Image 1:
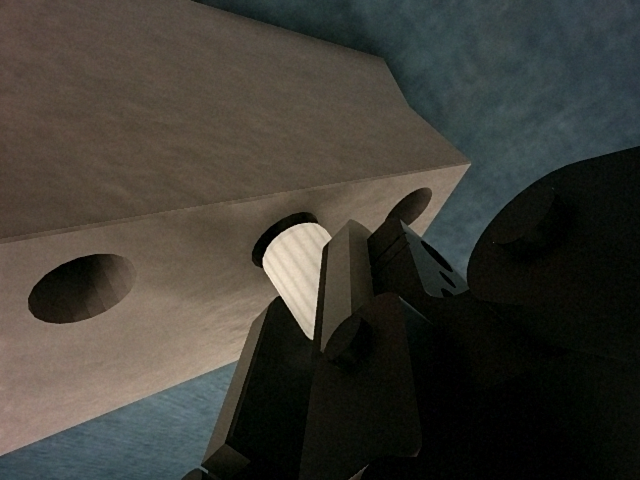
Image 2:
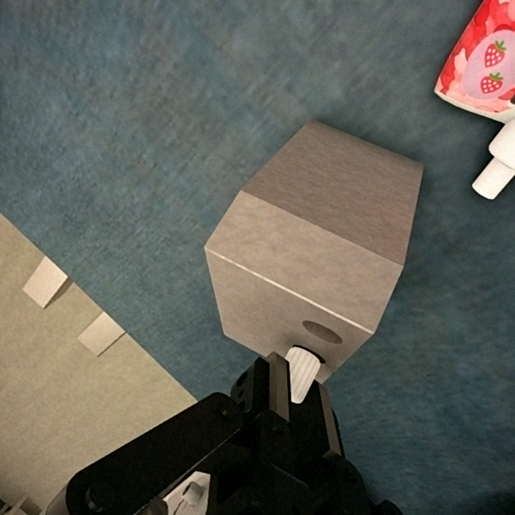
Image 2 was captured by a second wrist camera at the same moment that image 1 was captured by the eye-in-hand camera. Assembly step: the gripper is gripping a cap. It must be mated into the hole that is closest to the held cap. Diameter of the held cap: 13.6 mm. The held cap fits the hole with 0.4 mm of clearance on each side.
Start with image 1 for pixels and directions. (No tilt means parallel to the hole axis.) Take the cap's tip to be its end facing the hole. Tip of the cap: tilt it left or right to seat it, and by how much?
Left by 2°
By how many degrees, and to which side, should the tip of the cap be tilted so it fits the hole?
2° to the left
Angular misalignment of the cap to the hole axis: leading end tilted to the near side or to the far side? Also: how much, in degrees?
1 degree to the far side
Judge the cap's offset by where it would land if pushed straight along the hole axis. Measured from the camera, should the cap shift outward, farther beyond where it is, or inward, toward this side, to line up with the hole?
Inward
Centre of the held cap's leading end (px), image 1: [291, 244]
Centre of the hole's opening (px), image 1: [285, 241]
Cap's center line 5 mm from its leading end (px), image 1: [304, 263]
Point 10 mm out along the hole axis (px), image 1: [315, 280]
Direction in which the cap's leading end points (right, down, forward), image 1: [-0.52, -0.71, 0.47]
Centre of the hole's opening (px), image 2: [309, 354]
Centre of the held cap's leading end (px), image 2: [306, 354]
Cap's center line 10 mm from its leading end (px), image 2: [295, 376]
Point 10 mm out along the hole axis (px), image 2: [298, 376]
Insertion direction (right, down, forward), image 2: [0.47, -0.81, 0.36]
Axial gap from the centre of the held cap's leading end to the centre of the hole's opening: 0.4 mm
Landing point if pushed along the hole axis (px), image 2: [306, 353]
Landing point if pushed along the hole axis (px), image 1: [290, 243]
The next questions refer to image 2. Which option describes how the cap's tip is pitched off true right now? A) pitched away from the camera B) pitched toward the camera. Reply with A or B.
A
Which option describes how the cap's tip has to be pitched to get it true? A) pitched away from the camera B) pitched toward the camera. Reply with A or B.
B
